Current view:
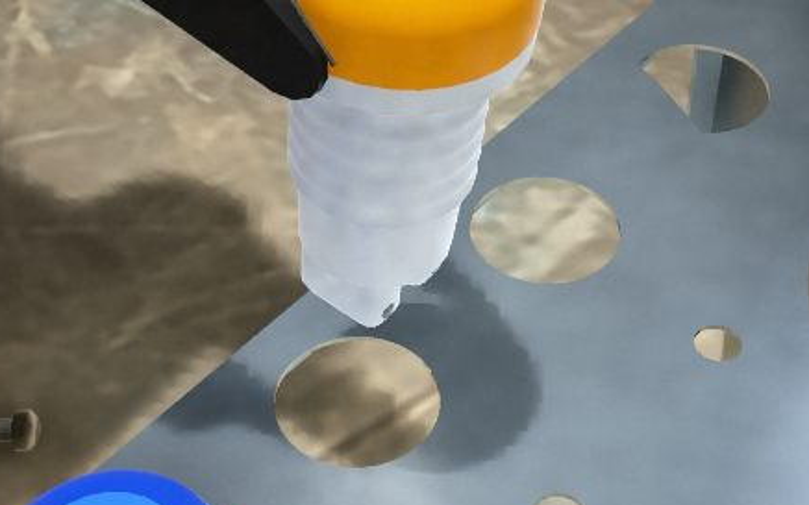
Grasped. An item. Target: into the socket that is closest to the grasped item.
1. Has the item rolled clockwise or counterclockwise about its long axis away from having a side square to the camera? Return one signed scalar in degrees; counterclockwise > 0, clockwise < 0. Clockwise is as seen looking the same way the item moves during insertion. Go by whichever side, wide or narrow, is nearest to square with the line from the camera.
-34
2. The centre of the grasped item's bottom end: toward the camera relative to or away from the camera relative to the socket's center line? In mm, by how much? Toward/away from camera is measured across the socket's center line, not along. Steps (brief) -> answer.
Bottom at (370, 280), socket at (356, 399)
Gap along the axis ≈ 18.3 mm
Pushed straight in, it lands at (372, 376)
Its miss has a component of 22.6 px away from the camera
Scale that way ≈ 6.0 px/mm
Offset = 22.6 / 6.0 = 3.8 mm
So: away, 3.8 mm
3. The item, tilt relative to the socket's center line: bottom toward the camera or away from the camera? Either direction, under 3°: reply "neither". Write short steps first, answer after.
Bottom at (370, 280)
30 mm back along its center line: (389, 82)
If it were straight, that would be at (366, 75)
The difference has a component of 7.3 px toward the camera
At about 6.36 px/mm, that's 7.3 / 6.36 = 1.1 mm
Its top leans asin(1.1 / 30) = 2° that way, so its bottom points away from the camera
So: neither
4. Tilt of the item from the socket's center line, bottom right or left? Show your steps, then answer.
Bottom at (370, 280)
30 mm back along its center line: (389, 82)
If it were straight, that would be at (366, 75)
The difference has a component of 23.1 px right
At about 9.93 px/mm, that's 23.1 / 9.93 = 2.3 mm
Its top leans asin(2.3 / 30) = 4° that way, so its bottom points left
So: left
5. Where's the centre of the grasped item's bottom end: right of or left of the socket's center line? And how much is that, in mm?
right, 2.1 mm
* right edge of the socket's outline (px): (440, 397)
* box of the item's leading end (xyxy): [297, 225, 442, 338]
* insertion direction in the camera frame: [0.02, 0.59, 0.81]
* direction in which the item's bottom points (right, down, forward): [-0.06, 0.56, 0.83]
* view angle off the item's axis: 41°
